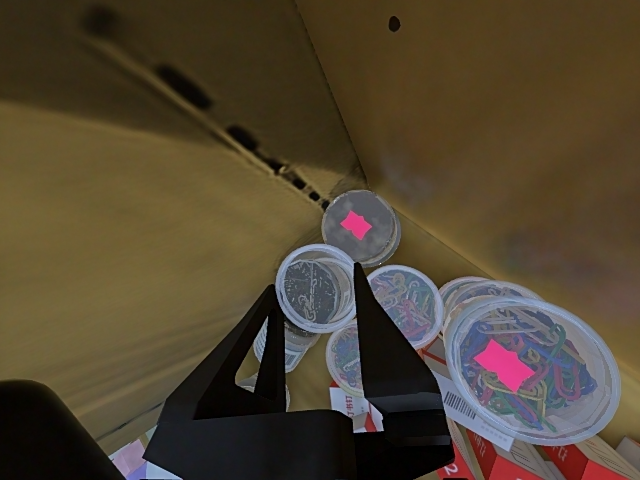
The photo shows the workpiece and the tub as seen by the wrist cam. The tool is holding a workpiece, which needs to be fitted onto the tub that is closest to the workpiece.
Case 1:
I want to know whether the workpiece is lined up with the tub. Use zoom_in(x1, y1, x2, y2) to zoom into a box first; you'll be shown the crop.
zoom_in(200, 180, 420, 400)
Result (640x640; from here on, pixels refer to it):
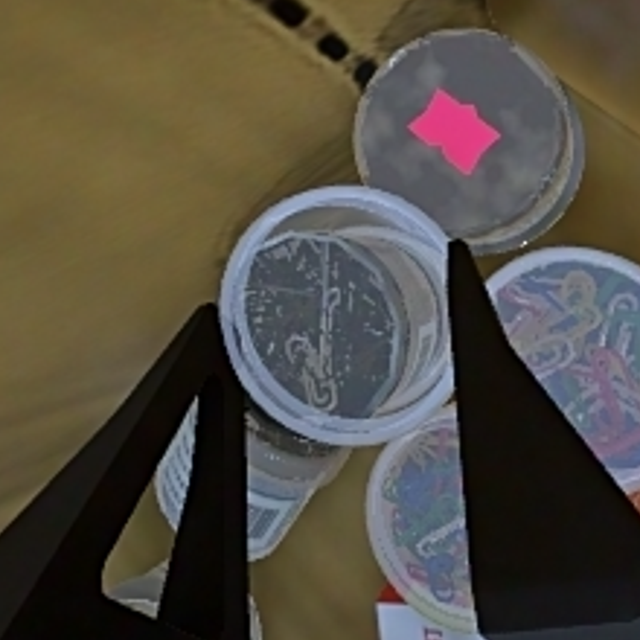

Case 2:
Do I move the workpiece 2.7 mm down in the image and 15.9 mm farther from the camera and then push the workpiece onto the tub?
Not yet. Swing the workpiece's rear end 10° up in the image, pivoting on its leading end. Then make that move, and guide it straight on.

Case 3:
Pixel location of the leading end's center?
(348, 309)

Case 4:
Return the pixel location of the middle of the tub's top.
(301, 333)

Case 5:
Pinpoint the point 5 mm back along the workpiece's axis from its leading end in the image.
(342, 315)

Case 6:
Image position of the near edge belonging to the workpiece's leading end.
(468, 277)

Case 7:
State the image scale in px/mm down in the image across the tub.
4.3

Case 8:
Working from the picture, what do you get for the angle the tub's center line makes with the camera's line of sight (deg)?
24°

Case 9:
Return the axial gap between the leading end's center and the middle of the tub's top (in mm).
7.7 mm

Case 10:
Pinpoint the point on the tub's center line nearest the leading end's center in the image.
(287, 337)
